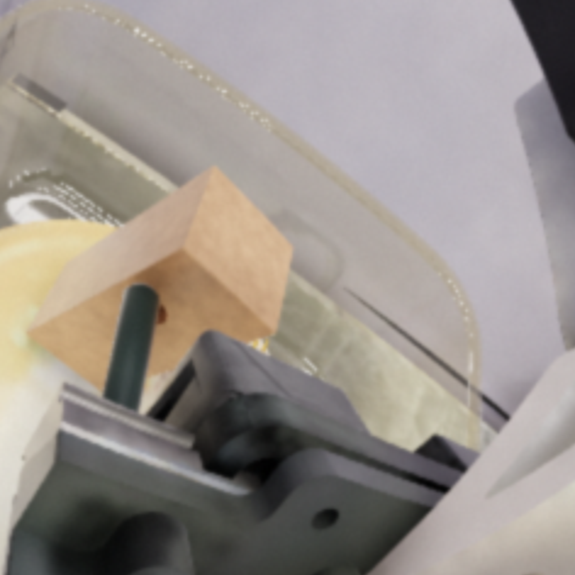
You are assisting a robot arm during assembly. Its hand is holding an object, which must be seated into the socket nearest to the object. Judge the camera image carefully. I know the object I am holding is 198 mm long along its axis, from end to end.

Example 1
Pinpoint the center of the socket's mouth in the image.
(143, 309)
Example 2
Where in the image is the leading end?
(143, 289)
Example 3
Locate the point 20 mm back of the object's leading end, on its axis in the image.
(134, 335)
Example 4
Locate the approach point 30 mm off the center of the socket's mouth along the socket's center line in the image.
(114, 374)
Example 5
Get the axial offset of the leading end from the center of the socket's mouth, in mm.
2.3
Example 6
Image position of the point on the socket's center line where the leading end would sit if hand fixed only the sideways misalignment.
(141, 313)
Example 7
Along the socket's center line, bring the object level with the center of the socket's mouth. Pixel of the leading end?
(145, 285)
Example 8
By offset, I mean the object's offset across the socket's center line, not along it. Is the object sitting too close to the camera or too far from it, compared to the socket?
Too close
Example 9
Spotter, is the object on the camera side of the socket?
Yes
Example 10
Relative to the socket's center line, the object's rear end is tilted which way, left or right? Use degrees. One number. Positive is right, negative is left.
9
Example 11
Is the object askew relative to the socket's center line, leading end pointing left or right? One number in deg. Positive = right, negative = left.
-9
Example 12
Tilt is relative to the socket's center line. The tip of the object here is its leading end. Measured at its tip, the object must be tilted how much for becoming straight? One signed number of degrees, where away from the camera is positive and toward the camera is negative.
-4°
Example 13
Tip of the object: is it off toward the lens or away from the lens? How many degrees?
Away from the lens, 4°
